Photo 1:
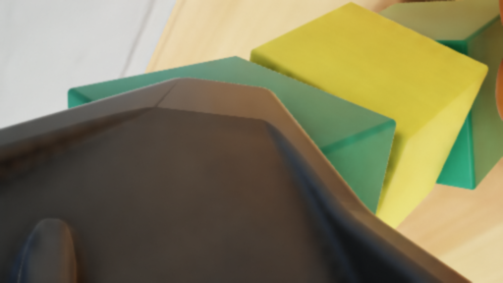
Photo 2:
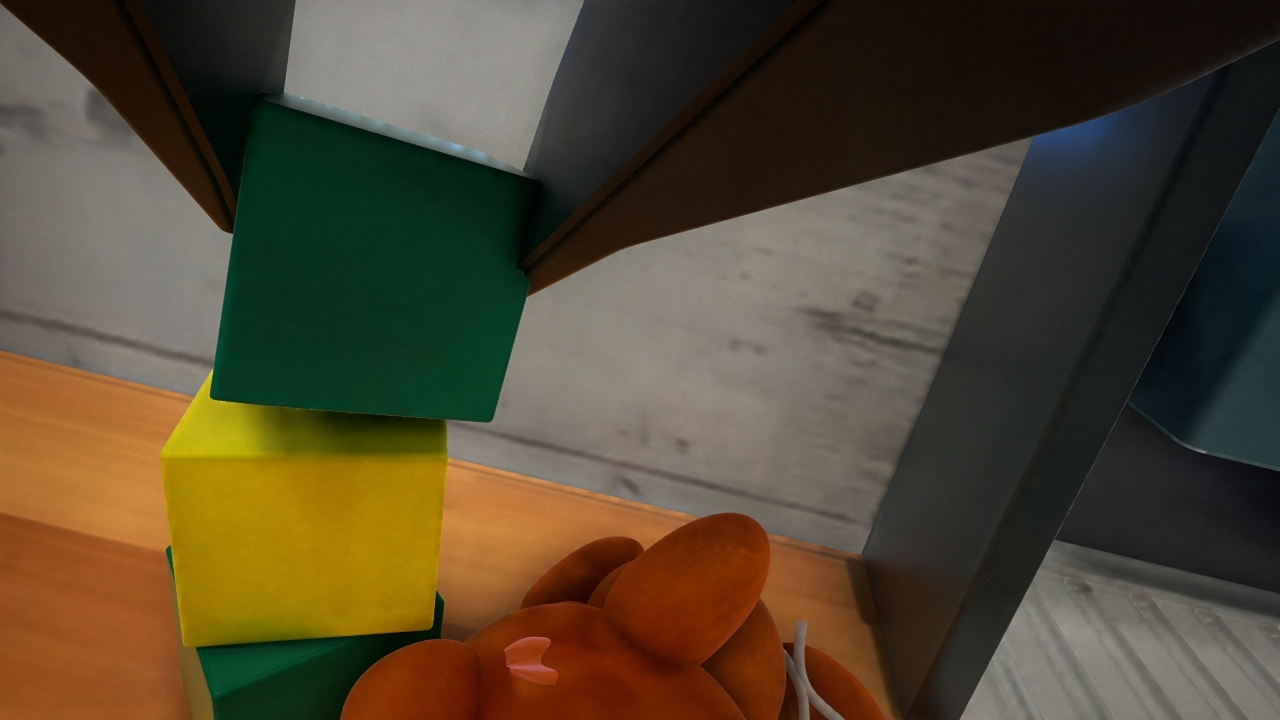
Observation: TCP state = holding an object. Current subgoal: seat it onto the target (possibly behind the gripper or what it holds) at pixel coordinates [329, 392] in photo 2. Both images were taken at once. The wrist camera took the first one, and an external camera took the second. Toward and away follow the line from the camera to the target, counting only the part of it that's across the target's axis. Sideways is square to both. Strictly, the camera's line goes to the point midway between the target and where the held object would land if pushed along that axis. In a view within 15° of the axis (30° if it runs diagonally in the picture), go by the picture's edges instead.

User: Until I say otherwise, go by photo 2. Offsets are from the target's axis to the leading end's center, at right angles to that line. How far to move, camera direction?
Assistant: 2.1 mm away from the camera.
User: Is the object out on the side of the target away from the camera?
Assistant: No
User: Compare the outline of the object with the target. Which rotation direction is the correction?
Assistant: Clockwise
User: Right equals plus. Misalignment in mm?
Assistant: 2.5 mm
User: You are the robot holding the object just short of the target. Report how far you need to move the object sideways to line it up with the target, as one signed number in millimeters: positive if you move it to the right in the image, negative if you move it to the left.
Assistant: -2.5 mm
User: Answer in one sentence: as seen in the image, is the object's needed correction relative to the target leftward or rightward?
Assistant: Its needed correction is leftward.
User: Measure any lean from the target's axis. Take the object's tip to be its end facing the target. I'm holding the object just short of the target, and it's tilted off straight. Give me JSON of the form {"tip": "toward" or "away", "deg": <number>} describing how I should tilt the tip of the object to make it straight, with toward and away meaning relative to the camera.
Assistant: {"tip": "away", "deg": 5.4}
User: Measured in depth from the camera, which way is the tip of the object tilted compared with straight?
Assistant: Toward the camera
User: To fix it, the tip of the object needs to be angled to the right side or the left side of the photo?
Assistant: It needs to be angled to the right side.
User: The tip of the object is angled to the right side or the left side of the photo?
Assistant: It is angled to the left side.
